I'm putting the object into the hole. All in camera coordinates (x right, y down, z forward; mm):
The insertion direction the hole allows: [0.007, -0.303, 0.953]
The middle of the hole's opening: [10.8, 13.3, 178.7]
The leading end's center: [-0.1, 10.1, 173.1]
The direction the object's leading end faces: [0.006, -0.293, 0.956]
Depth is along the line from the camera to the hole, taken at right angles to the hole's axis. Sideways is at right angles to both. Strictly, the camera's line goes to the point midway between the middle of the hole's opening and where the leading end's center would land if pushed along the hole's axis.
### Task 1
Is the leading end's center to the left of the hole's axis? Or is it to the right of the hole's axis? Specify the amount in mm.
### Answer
Left, 10 mm
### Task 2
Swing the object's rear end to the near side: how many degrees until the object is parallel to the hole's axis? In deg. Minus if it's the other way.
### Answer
-1
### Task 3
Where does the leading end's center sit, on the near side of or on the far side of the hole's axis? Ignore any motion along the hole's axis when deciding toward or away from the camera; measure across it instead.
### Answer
Near side
